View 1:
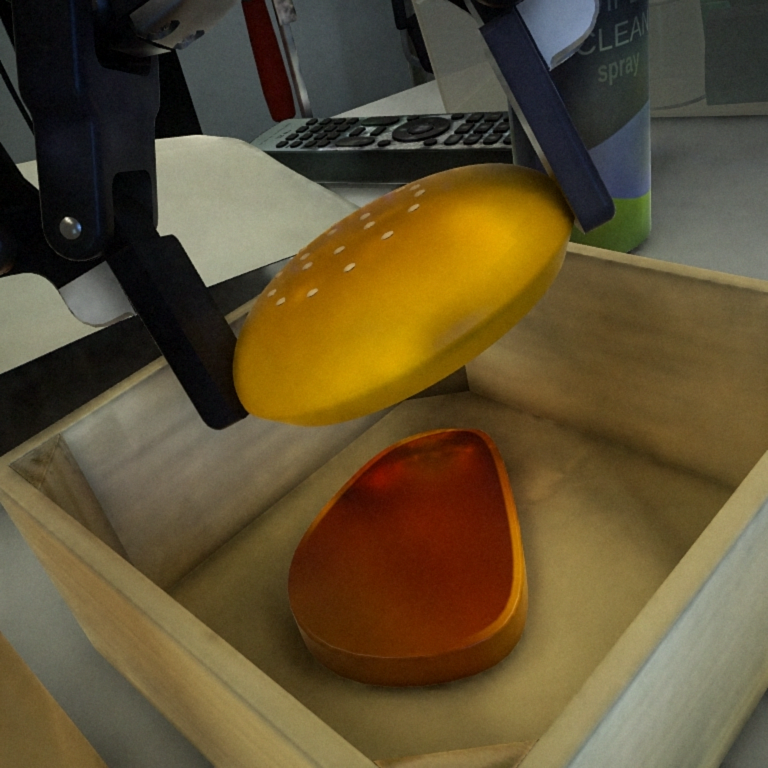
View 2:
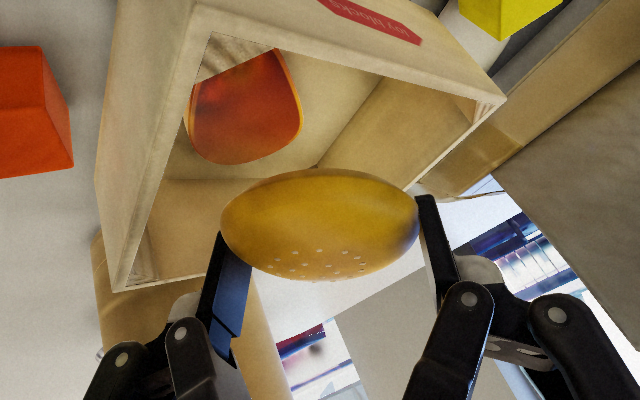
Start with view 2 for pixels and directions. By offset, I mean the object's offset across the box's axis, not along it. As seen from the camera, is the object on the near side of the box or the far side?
near

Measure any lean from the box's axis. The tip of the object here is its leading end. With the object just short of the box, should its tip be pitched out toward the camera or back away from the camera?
Out toward the camera

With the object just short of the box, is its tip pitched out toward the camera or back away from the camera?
Back away from the camera

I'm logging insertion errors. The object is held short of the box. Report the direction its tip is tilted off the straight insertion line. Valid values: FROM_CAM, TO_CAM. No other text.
FROM_CAM

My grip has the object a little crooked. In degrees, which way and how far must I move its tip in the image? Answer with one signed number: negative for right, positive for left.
19.7°

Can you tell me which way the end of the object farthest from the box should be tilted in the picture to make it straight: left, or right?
Right

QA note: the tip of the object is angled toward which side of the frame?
Right
